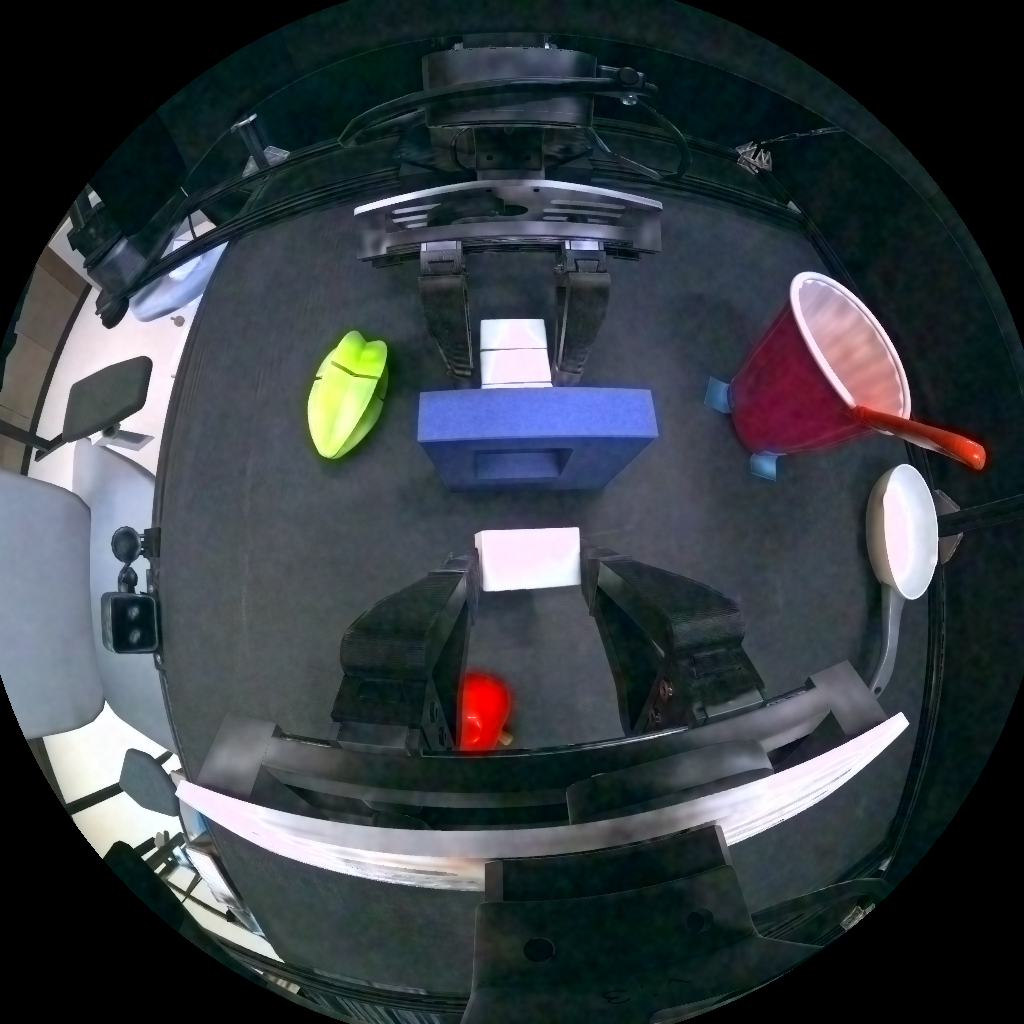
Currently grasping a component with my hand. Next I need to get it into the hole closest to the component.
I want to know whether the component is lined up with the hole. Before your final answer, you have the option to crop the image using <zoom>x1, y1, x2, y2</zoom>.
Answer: <zoom>390, 400, 640, 650</zoom>
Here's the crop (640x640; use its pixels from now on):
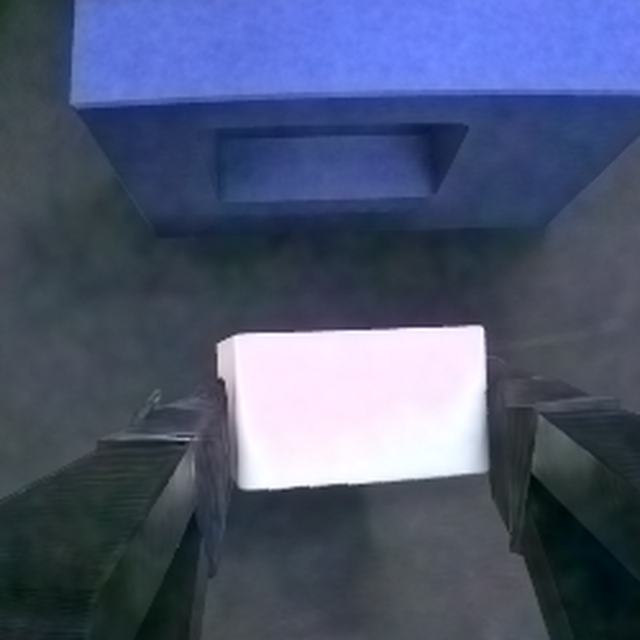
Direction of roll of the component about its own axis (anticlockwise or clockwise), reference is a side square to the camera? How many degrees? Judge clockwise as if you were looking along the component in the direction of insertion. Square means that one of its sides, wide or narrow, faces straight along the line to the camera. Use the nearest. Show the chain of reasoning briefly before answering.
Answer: Across its leading end, its midline runs from [223, 338] to [450, 331]
Square to the camera, that would run from [223, 339] to [455, 330]
So it's rolled about 11° clockwise
So: Clockwise, 11 degrees
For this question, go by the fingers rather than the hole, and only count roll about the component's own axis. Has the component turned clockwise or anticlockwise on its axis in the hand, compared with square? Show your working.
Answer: Across its leading end, its midline runs from [223, 338] to [450, 331]
Square in the fingers, that would run from [223, 339] to [454, 330]
So it's rolled about 9° clockwise
So: Clockwise
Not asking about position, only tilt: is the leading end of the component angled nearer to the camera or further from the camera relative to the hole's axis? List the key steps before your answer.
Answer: If it were straight, the component would be seen about 83° from end-on
It's seen about 88° from end-on
Its back end leans 88 - 83 = 5° further from the camera, so its leading end points nearer to the camera
So: Nearer
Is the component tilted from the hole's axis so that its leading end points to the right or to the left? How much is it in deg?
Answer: 0 degrees
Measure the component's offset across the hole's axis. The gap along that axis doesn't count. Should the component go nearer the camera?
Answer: No
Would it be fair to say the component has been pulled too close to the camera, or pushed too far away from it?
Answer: pulled
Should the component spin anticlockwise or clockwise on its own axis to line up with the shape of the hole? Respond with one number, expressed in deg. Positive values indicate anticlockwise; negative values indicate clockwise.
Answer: 8
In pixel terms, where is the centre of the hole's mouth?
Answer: [330, 166]
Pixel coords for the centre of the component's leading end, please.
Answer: [339, 335]
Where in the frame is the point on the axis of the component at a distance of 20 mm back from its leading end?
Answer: [344, 461]
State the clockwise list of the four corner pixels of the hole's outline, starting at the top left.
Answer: [194, 129], [473, 121], [434, 196], [218, 203]
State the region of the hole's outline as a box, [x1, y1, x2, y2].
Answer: [194, 121, 473, 203]
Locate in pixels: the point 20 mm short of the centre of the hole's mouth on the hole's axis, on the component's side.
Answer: [335, 279]
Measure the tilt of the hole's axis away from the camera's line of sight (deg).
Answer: 73 degrees
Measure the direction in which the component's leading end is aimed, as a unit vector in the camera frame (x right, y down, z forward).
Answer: [-0.04, -1.00, 0.09]
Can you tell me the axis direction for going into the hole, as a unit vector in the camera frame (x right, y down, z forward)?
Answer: [-0.04, -0.98, 0.17]
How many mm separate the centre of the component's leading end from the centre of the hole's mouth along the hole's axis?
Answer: 30.5 mm
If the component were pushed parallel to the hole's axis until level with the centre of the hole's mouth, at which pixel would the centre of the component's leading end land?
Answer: [331, 151]
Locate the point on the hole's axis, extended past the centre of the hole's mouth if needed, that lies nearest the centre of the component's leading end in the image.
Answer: [337, 341]
